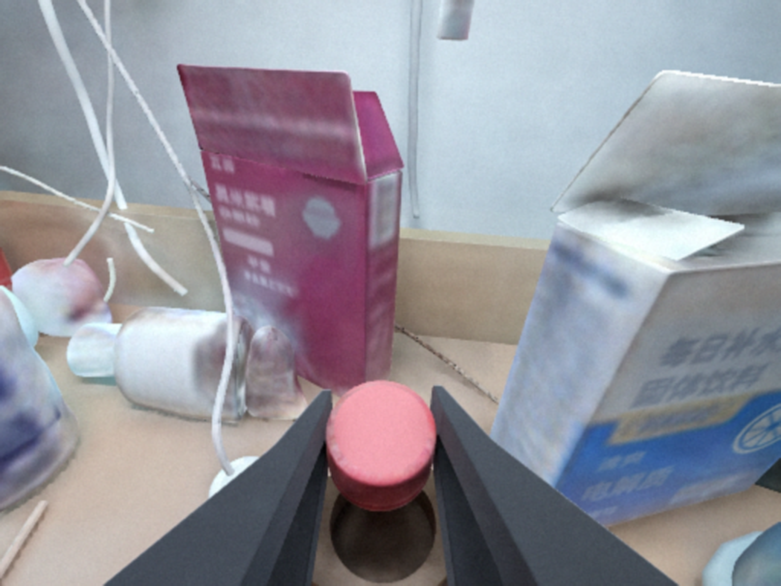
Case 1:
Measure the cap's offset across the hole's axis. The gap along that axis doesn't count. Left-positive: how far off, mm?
2.1 mm
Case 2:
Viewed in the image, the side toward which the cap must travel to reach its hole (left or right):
Right
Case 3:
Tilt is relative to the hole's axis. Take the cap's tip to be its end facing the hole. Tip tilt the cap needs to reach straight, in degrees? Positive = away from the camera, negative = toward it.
-10°
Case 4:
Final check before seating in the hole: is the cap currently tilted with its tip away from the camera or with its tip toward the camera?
It is tilted with its tip 10° away from the camera.
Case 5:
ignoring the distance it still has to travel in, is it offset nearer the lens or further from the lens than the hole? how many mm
further from the lens, 6.4 mm
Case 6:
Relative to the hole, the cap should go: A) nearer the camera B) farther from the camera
A
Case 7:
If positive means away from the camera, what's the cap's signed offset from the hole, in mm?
+6.4 mm
